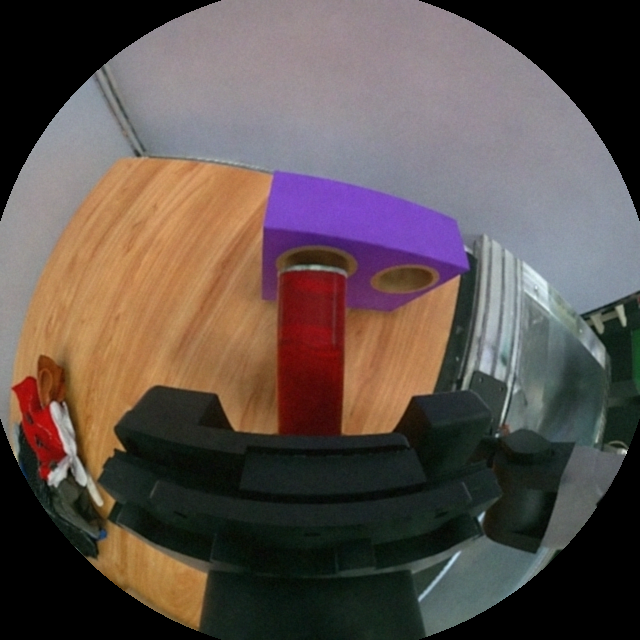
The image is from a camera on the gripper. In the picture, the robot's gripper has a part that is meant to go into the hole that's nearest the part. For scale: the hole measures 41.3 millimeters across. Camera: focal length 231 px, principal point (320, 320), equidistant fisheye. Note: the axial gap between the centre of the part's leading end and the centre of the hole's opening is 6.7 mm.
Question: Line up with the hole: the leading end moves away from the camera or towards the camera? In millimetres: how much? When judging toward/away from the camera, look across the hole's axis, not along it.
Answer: away, 5 mm

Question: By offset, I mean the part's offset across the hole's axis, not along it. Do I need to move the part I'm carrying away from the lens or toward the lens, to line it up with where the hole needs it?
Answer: I need to move it away from the lens.

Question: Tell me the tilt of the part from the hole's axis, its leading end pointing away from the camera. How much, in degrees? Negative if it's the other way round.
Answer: -13

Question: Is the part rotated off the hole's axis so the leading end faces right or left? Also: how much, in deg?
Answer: 0 degrees

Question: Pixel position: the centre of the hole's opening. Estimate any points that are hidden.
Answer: (316, 267)

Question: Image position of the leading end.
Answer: (312, 273)

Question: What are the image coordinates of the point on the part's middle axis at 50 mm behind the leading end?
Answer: (310, 359)

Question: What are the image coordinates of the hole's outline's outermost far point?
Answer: (315, 280)

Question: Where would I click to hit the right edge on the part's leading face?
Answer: (346, 274)

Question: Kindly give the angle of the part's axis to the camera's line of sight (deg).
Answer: 77 degrees

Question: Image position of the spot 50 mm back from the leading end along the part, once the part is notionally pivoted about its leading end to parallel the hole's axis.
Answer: (309, 360)

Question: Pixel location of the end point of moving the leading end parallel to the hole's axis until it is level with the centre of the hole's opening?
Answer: (312, 263)
